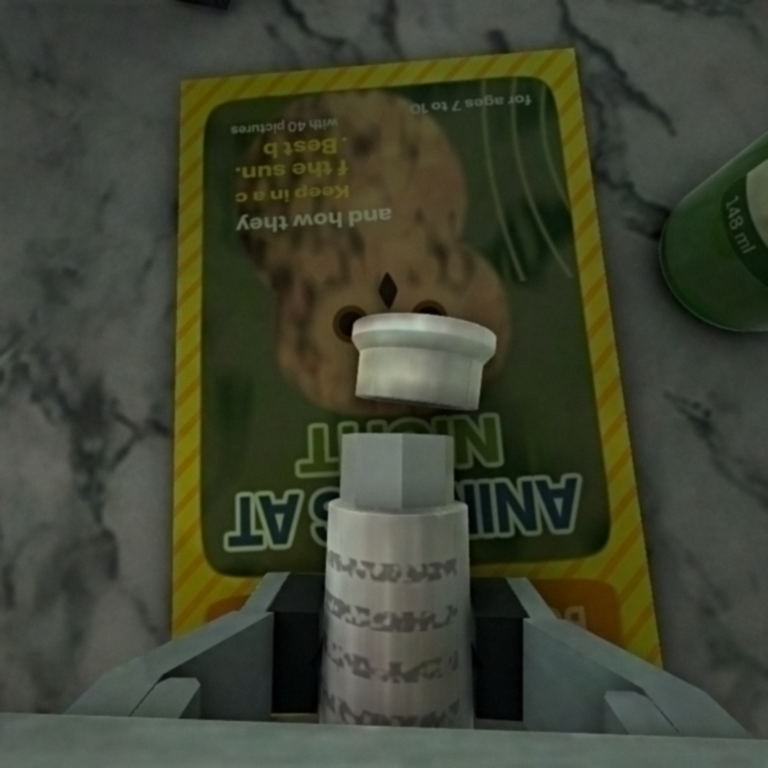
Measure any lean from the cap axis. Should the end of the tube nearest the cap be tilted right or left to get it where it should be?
right
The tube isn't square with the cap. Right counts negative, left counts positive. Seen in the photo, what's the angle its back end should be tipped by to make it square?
6°
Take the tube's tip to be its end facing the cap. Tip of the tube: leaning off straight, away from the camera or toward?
Away
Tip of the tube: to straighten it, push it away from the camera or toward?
Toward
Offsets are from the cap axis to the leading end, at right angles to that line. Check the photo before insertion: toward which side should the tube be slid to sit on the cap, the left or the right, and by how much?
The right, 3.1 mm
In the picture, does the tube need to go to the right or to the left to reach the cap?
It needs to go to the right.
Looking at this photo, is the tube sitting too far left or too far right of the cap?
It's sitting too far left.
